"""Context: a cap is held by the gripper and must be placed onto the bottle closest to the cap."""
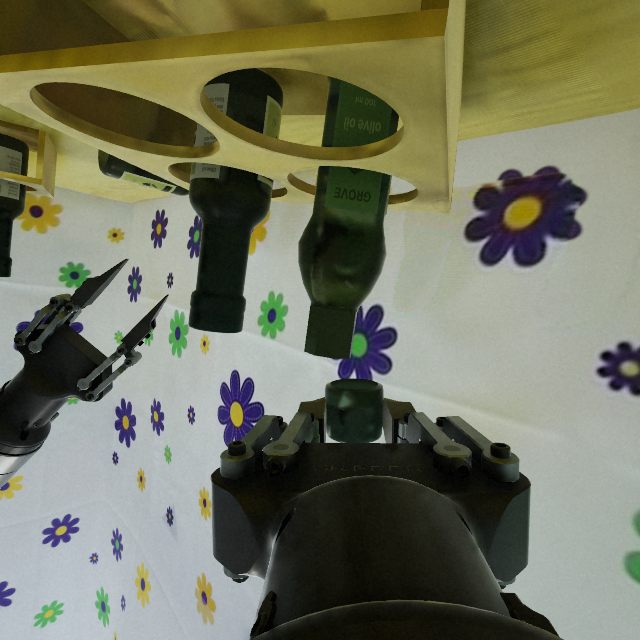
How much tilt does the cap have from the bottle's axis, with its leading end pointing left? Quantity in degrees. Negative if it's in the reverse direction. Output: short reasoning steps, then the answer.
Leading end at (354, 383)
20 mm back along its center line: (354, 419)
If it were straight, that would be at (348, 419)
The difference has a component of 5.2 px right
At about 1.83 px/mm, that's 5.2 / 1.83 = 2.8 mm
Its tail end leans asin(2.8 / 20) = 8° that way, so its leading end points left
Answer: 8
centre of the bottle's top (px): (327, 353)
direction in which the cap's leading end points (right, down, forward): [-0.01, -1.00, -0.07]
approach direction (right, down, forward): [0.13, -0.99, -0.08]
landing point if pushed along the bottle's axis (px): (357, 358)
